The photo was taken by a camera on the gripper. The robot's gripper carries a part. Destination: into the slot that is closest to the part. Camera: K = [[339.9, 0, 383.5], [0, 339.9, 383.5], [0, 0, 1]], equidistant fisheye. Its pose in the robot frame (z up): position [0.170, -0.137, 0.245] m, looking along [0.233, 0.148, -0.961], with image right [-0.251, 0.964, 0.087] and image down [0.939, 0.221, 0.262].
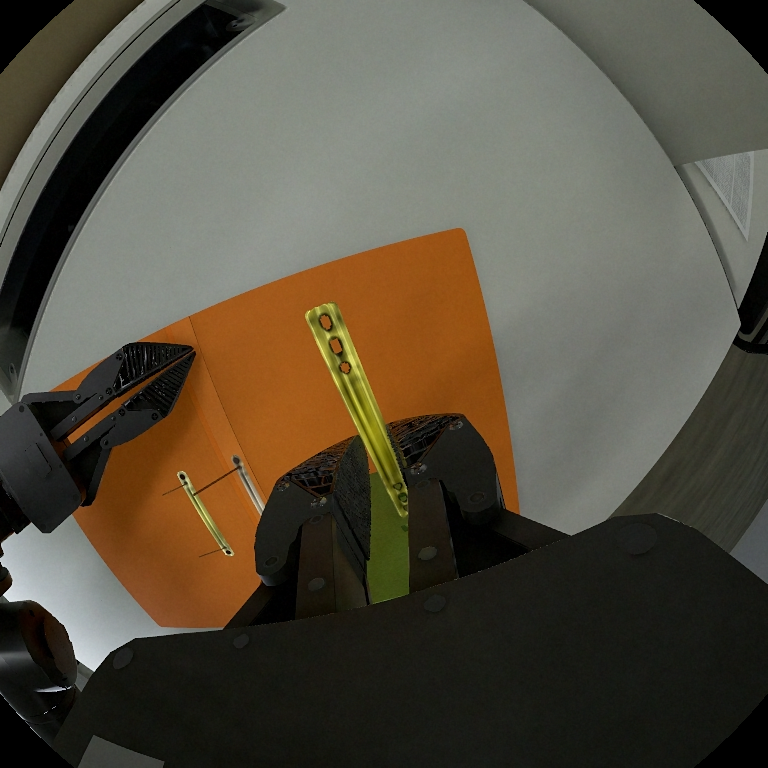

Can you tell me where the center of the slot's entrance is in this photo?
[415, 524]
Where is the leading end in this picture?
[410, 514]
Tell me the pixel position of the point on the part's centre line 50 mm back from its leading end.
[386, 461]
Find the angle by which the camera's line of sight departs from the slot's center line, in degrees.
50°
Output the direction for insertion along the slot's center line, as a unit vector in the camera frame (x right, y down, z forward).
[0.31, 0.91, 0.28]
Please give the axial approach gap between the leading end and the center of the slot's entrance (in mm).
7.4 mm
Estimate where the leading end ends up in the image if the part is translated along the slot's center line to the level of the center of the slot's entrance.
[413, 522]
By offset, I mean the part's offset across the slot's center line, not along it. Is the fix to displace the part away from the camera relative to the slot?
No
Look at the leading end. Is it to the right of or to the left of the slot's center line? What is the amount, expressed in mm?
left, 0.7 mm
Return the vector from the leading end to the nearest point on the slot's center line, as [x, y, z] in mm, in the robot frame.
[-0.5, 0.7, 2.4]
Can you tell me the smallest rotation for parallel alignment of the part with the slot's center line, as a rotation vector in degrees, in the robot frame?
[8, -13, -2]
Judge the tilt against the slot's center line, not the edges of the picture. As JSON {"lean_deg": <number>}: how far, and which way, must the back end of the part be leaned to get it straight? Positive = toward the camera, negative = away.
{"lean_deg": -15}
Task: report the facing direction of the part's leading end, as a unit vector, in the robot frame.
[0.80, 0.54, -0.26]
